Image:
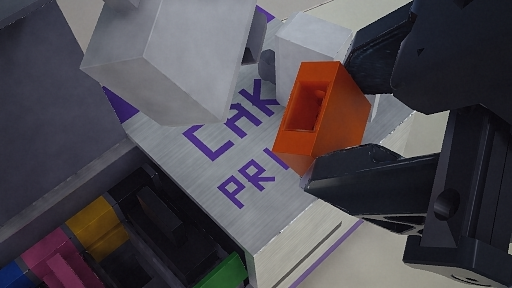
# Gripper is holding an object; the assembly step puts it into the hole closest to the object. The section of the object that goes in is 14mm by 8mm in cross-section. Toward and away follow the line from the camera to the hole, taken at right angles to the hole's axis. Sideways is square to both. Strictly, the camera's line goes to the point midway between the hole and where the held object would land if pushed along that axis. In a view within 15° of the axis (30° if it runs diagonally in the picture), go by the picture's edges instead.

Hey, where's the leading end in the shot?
(255, 47)
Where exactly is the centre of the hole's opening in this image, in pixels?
(306, 105)
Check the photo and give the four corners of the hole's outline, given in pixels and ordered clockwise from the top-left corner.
(299, 82), (328, 82), (313, 130), (284, 128)
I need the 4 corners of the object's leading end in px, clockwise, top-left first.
(250, 29), (270, 25), (260, 65), (240, 68)
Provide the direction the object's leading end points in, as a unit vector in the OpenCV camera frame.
[0.52, 0.43, 0.74]
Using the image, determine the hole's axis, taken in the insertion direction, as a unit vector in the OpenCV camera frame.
[0.52, 0.42, 0.74]
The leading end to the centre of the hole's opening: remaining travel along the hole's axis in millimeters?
29 mm
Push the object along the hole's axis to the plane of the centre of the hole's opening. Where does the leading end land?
(304, 99)
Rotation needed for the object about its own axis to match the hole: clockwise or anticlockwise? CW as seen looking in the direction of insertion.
clockwise
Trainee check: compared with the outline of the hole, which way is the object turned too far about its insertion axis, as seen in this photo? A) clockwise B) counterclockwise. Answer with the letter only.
B
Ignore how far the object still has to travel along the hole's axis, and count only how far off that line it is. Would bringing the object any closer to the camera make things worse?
No
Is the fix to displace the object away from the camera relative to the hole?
No
